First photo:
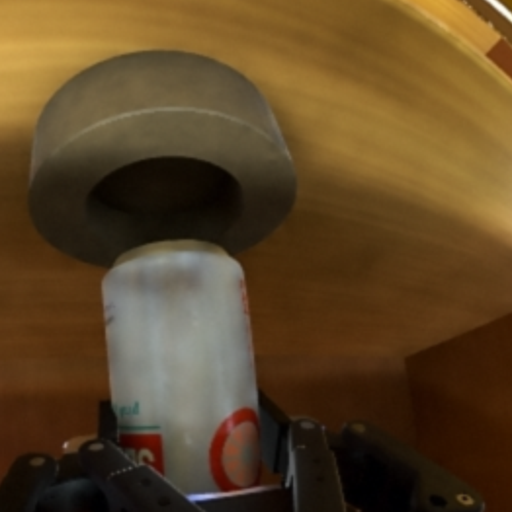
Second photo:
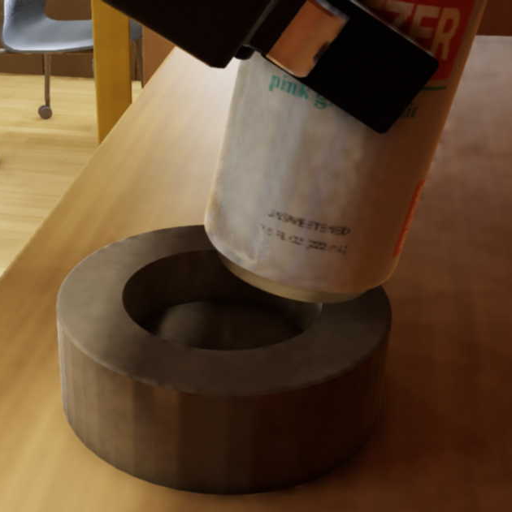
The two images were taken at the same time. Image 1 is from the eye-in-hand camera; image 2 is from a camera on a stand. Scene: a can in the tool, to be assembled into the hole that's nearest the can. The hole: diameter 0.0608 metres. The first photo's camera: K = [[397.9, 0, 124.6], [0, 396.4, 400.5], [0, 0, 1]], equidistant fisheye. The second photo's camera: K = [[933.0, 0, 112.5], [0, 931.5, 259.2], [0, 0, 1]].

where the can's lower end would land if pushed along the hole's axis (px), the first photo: (167, 240)
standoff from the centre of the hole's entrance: 9.9 mm
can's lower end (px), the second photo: (291, 264)
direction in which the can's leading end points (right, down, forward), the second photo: [-0.16, 0.87, 0.46]
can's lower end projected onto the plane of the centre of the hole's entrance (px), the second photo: (289, 292)
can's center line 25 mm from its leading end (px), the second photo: (312, 189)
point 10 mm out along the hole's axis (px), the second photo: (222, 266)
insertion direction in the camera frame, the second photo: [0.03, 0.88, 0.47]
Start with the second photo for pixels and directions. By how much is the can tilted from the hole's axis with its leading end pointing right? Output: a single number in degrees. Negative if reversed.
-10
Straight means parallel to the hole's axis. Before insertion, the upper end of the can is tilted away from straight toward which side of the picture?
Right
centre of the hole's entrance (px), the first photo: (165, 211)
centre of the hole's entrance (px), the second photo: (221, 295)
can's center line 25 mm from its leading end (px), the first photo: (176, 318)
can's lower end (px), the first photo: (170, 259)
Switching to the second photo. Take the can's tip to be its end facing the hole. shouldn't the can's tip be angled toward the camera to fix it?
no
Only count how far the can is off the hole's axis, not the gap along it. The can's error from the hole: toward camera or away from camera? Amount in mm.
Away from camera, 3.9 mm.
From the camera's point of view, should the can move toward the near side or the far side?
Toward the near side.
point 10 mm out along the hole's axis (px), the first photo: (168, 232)
